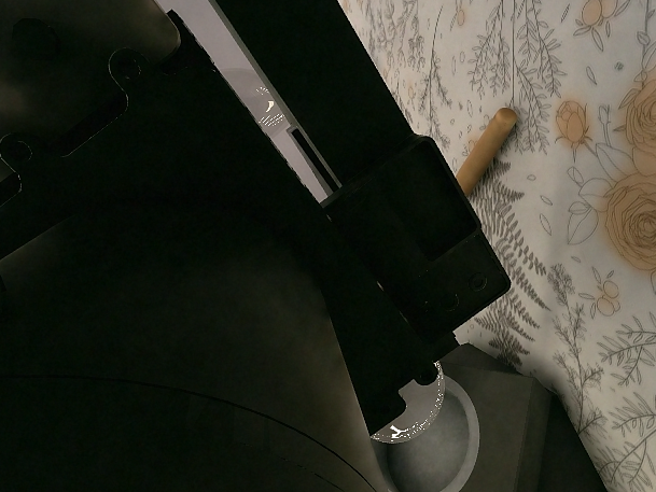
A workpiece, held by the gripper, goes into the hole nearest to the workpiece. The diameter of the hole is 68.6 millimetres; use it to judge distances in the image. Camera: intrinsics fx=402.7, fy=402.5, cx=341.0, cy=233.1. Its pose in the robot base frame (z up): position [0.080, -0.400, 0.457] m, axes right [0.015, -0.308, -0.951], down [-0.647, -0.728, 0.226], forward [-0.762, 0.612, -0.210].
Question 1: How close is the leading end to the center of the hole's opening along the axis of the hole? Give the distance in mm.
18.3 mm
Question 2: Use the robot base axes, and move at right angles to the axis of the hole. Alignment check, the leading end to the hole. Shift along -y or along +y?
-y
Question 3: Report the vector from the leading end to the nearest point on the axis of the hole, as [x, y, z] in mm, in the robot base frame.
[5.8, -24.1, 5.6]
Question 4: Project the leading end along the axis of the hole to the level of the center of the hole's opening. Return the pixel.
[407, 396]
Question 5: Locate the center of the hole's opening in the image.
[416, 434]
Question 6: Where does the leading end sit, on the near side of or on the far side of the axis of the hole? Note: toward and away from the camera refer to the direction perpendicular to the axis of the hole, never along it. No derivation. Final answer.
far side
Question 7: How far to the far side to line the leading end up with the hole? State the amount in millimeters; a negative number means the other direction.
-20.1
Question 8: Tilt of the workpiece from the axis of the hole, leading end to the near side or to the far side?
far side
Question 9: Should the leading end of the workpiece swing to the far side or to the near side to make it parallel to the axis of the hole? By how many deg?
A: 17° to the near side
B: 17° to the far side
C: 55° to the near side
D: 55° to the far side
A
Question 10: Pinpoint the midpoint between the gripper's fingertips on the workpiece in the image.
[272, 268]
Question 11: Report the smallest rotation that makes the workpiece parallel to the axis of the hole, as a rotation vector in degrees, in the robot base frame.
[-6, -8, 13]
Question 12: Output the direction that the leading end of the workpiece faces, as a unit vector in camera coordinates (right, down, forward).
[0.43, 0.53, 0.73]
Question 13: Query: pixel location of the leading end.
[392, 385]
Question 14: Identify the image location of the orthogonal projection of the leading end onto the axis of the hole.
[400, 423]
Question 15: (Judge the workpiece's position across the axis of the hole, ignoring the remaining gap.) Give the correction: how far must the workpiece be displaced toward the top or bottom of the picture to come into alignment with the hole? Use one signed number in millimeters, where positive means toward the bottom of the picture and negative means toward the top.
+15.5 mm
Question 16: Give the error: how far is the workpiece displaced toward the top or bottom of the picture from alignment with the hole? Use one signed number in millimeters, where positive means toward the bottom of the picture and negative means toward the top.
-15.5 mm
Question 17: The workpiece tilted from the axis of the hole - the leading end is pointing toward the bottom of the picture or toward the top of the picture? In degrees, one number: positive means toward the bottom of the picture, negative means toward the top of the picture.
-1
